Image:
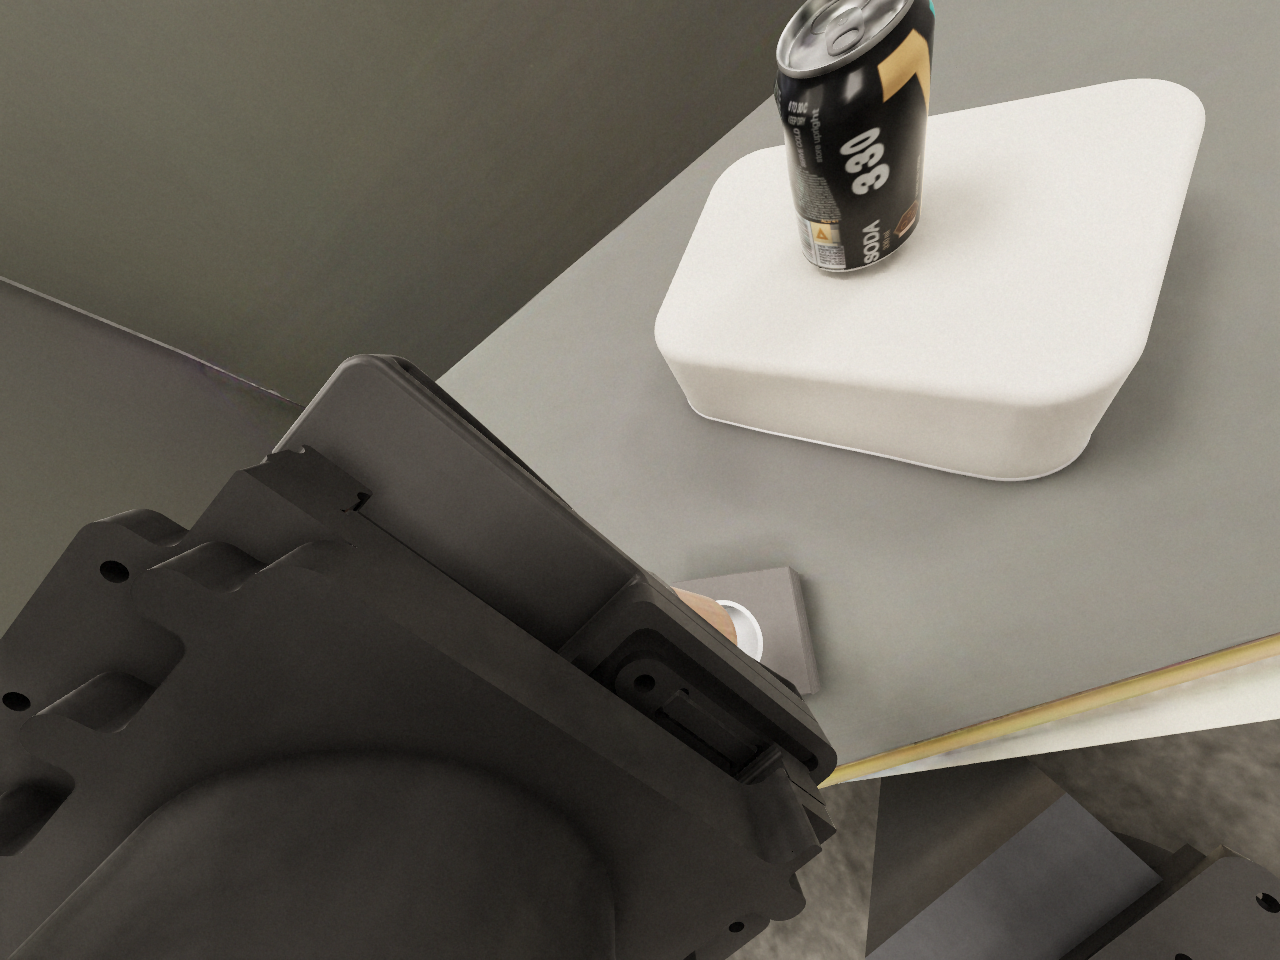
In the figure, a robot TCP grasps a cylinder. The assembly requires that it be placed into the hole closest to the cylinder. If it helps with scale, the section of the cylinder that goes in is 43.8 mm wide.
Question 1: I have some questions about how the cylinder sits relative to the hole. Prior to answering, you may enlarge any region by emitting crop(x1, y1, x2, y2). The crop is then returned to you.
crop(600, 520, 830, 750)
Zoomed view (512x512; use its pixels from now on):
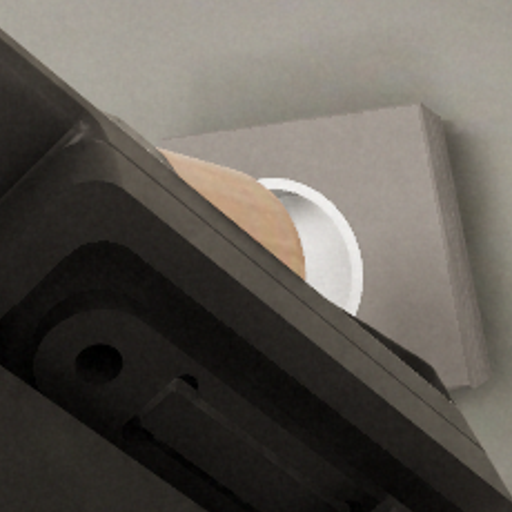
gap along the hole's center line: 85.8 mm
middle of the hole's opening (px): x=275, y=267
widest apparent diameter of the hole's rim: 164 px
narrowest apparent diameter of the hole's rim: 145 px
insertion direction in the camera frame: [0.49, 0.32, 0.81]
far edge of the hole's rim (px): x=204, y=266
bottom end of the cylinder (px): x=210, y=267
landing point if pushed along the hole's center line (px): x=321, y=269
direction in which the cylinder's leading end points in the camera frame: [0.50, 0.33, 0.80]
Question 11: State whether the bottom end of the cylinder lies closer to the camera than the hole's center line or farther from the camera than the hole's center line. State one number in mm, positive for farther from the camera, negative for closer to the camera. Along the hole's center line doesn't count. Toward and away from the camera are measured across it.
-14.4
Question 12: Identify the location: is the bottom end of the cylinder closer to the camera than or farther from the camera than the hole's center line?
closer
